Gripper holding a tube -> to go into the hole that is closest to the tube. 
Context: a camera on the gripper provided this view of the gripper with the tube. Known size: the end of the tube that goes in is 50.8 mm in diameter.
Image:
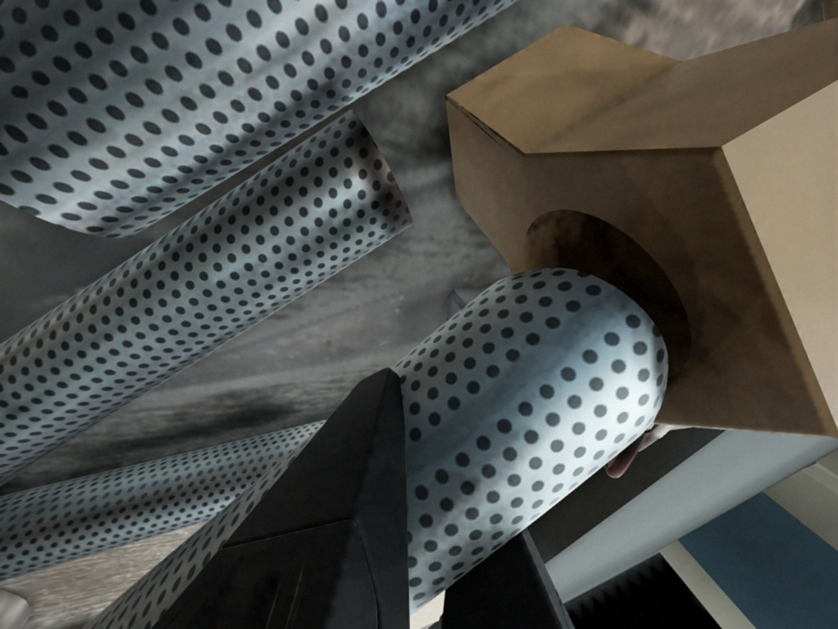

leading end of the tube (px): (583, 324)
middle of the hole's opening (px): (582, 297)
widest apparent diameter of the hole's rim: 208 px
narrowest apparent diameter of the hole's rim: 116 px
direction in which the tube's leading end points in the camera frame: [0.76, -0.65, -0.05]
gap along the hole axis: 5 mm
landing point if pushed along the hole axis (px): (599, 315)
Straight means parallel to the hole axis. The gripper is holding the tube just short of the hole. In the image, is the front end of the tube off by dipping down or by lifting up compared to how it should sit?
up
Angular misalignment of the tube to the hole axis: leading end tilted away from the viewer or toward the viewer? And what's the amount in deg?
toward, 5 deg
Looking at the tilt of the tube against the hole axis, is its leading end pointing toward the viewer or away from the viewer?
toward
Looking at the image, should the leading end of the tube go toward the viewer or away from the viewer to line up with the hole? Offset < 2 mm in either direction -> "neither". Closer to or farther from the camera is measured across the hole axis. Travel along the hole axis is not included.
neither
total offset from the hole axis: 7 mm
